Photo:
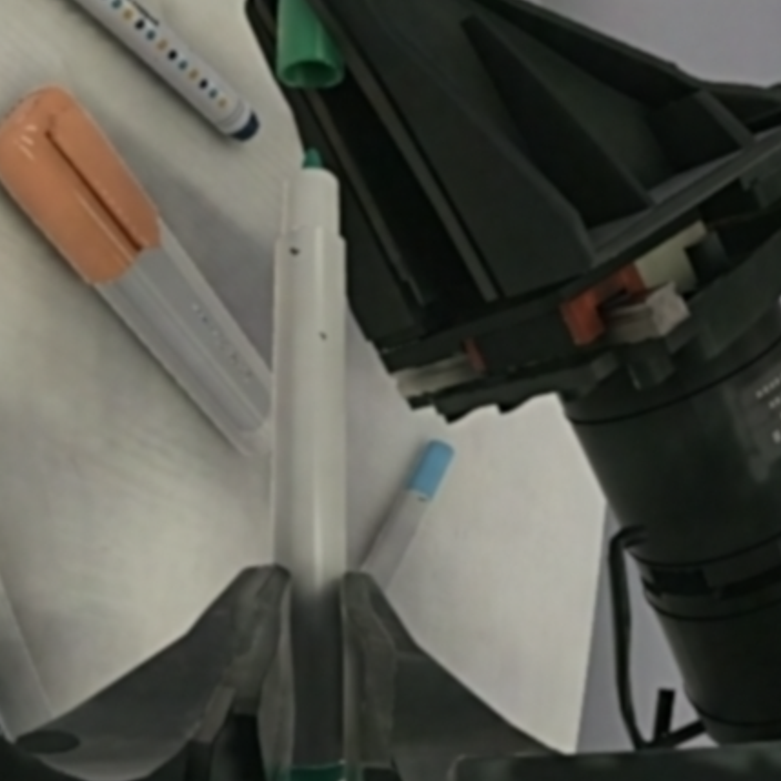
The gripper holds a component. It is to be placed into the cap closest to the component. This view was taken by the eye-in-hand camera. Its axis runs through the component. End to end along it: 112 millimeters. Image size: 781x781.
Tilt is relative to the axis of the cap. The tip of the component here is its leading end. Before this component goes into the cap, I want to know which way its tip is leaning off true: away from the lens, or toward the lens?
Away from the lens

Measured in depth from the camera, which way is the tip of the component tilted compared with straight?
Away from the camera

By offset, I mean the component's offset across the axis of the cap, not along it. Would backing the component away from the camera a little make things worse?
Yes

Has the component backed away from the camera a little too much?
Yes

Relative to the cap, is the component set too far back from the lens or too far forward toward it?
Too far back from the lens, 3 mm.
